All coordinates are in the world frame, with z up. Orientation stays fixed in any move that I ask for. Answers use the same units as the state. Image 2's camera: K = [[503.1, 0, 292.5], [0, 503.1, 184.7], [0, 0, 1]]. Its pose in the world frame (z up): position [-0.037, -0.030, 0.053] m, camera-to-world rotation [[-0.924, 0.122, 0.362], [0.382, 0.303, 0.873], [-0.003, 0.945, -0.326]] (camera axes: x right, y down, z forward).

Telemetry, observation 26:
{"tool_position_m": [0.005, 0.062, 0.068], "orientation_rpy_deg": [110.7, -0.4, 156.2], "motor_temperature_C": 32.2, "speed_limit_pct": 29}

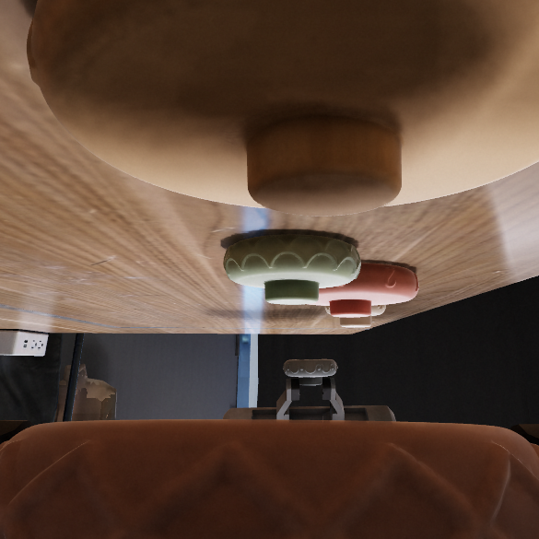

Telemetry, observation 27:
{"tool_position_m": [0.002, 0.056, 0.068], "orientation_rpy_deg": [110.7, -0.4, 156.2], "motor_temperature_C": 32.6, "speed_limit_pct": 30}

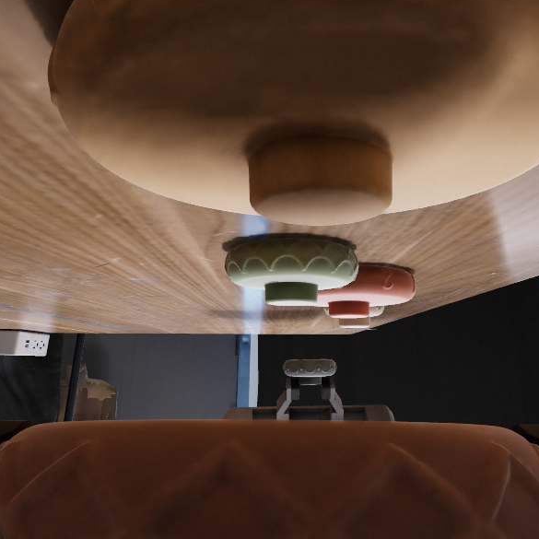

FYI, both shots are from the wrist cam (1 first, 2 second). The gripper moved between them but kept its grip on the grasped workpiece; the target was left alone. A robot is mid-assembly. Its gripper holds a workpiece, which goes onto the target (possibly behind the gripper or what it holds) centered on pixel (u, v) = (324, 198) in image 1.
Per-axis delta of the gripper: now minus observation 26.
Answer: [-0.003, -0.006, 0.000]
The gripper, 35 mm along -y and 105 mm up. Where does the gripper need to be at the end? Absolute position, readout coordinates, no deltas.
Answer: [0.002, 0.021, 0.173]
